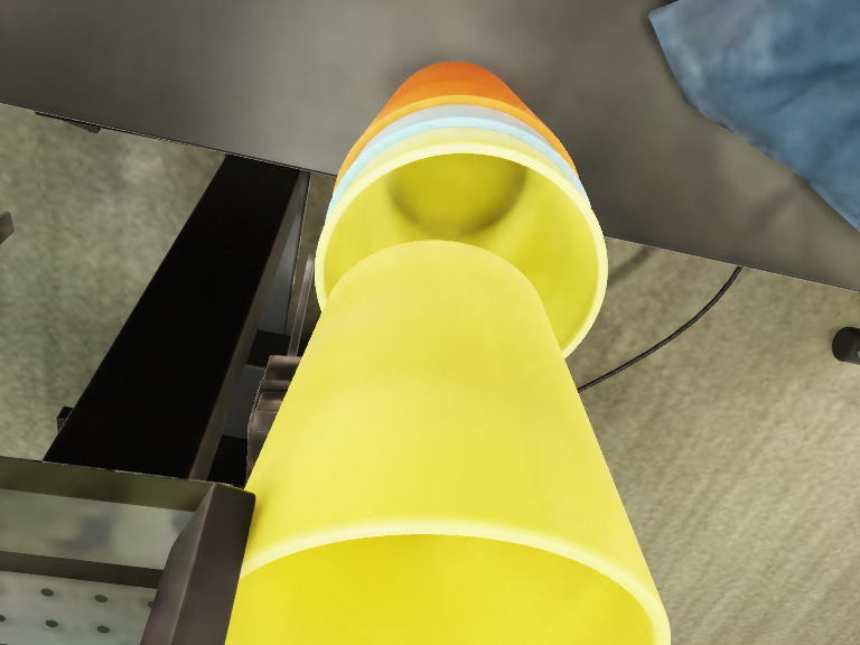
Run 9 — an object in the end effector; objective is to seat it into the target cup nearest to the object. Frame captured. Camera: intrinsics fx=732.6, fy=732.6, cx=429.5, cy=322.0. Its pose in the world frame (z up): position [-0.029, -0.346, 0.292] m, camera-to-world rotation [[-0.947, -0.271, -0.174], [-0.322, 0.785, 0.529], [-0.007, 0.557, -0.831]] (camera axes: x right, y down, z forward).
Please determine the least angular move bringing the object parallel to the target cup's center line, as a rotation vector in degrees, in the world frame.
[7, 2, 0]
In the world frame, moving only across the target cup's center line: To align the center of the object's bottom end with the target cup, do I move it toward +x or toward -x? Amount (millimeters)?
6 mm -x
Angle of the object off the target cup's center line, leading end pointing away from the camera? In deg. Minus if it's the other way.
-7.0
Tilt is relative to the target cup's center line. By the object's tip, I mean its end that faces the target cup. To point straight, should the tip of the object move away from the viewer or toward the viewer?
away
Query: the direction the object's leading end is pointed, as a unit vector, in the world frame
[0.03, -0.12, -0.99]
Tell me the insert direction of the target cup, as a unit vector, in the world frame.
[0.00, 0.00, -1.00]
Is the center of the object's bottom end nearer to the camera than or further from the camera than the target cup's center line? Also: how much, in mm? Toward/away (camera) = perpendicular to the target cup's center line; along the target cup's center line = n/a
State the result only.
3 mm further
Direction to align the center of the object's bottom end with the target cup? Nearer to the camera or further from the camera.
nearer
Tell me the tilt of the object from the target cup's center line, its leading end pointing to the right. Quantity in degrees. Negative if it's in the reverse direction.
+0.6
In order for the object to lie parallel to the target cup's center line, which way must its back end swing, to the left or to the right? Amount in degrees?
0.6° right
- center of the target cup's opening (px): (460, 285)
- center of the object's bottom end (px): (434, 328)
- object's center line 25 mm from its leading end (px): (433, 400)
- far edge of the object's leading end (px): (437, 403)
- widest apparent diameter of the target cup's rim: 276 px
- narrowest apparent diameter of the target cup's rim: 237 px
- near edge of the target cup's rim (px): (458, 152)
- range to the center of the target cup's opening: 19.8 cm
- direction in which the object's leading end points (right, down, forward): [0.01, -0.65, 0.76]
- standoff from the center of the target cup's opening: 16 mm
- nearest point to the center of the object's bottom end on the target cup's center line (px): (462, 318)
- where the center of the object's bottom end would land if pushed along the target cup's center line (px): (434, 294)
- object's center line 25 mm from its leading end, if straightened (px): (433, 390)
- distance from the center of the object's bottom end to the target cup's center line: 8 mm
